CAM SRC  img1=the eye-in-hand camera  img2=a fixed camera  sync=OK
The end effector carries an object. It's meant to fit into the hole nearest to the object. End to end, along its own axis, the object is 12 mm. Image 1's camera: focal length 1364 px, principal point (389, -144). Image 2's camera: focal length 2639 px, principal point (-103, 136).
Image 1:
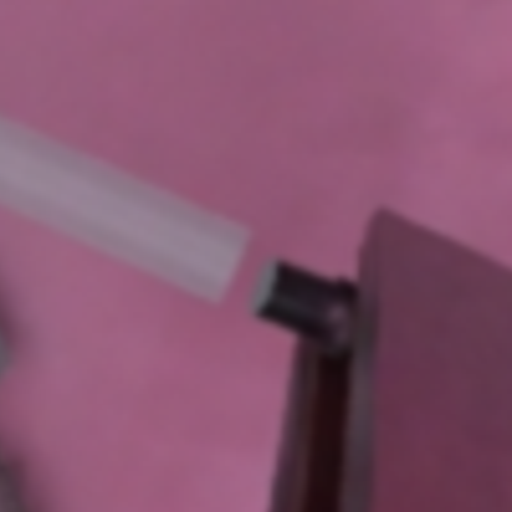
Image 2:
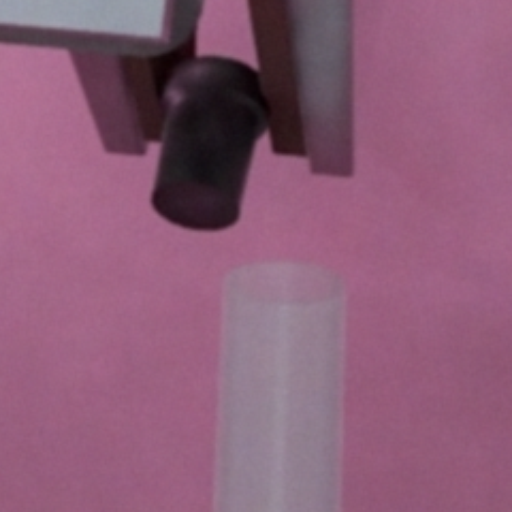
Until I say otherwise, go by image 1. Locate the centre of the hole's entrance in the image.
(235, 267)

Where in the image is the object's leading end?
(263, 286)

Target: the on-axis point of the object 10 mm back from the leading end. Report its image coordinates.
(338, 315)

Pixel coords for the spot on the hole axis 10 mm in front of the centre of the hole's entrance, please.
(308, 301)

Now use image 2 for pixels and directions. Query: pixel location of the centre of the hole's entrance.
(284, 284)

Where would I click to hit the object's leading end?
(195, 206)

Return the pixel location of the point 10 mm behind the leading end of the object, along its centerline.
(217, 100)

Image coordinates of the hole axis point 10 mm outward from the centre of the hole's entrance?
(288, 166)

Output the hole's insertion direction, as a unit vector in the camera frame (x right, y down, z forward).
[-0.09, 0.91, -0.39]

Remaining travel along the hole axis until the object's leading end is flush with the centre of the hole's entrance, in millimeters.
3 mm

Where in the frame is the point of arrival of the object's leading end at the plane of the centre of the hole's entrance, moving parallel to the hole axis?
(193, 248)

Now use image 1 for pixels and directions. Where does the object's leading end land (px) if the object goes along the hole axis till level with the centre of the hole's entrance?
(236, 273)

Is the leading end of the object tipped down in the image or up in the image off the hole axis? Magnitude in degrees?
Down, 3°

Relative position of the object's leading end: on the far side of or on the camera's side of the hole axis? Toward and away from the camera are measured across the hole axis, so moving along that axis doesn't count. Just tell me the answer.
Camera's side

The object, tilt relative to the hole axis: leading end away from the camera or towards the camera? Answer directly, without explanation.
Towards

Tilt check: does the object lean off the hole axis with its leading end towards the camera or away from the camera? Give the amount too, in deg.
Towards, 12°

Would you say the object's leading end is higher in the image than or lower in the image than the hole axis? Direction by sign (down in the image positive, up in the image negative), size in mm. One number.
1

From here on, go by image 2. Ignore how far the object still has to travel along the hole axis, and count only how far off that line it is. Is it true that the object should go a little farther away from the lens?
Yes

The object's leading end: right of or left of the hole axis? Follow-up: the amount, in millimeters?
Left, 7 mm
